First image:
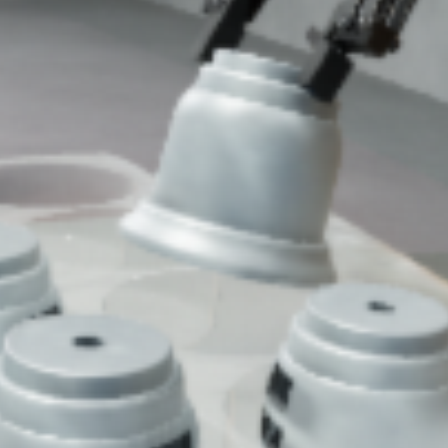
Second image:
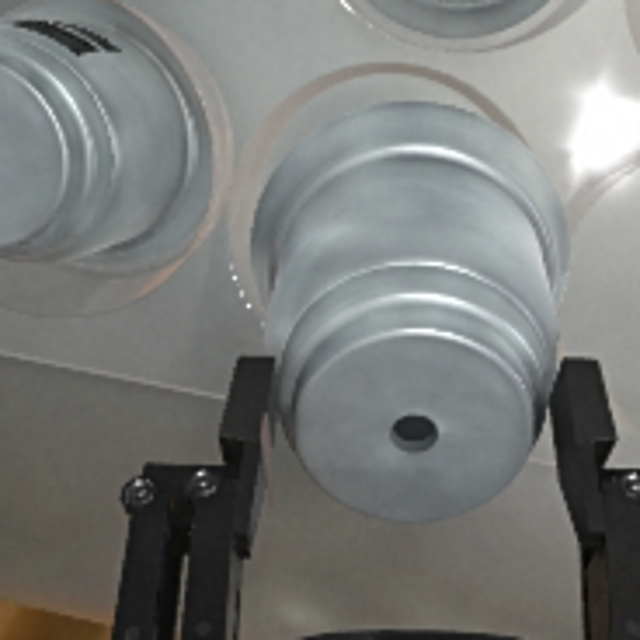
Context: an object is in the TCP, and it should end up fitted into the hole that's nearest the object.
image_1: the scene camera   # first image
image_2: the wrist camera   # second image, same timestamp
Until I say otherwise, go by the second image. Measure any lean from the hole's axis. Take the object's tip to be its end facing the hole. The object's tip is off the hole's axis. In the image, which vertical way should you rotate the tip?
Down

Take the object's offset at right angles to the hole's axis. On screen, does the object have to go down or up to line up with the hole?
Up

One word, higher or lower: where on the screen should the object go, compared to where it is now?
higher

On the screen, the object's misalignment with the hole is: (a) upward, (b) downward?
(b) downward

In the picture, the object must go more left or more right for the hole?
More left

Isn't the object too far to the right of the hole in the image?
Yes
